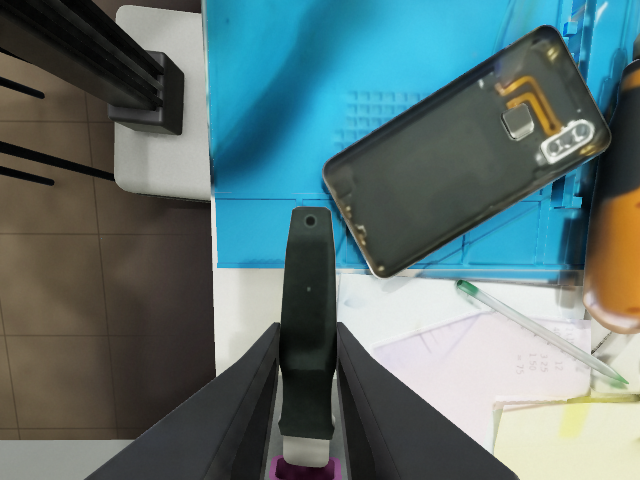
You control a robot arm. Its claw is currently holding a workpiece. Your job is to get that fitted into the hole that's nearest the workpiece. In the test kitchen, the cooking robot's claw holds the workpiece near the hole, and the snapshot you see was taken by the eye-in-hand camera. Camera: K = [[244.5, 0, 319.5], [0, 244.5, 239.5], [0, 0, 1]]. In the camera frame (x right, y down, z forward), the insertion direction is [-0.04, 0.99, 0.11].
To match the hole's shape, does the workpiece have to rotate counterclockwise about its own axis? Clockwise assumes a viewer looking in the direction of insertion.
Yes
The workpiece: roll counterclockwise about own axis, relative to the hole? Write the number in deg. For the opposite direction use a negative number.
-5
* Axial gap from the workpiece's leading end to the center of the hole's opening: 1.8 mm
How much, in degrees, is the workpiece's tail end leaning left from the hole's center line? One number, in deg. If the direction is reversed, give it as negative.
1
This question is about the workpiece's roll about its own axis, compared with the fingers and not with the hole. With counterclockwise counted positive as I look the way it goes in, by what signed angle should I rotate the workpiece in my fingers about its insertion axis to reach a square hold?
7°
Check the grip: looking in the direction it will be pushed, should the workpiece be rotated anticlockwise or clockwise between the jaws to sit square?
It should be rotated anticlockwise between the jaws.
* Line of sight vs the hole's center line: 40°
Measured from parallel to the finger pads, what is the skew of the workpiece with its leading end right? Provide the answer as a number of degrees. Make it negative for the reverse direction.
-1
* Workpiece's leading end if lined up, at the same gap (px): (305, 465)
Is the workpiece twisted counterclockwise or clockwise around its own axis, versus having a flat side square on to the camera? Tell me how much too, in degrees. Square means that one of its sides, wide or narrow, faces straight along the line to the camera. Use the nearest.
Clockwise, 6°
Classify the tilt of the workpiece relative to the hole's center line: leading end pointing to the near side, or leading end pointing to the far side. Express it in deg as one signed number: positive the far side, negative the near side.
-1
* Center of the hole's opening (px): (305, 468)
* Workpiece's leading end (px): (305, 465)
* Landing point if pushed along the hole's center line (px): (305, 469)
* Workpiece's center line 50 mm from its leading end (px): (308, 365)
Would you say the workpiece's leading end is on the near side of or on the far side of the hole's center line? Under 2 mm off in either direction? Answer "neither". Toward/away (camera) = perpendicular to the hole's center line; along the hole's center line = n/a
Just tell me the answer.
neither
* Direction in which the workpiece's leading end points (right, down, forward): [-0.03, 0.99, 0.10]
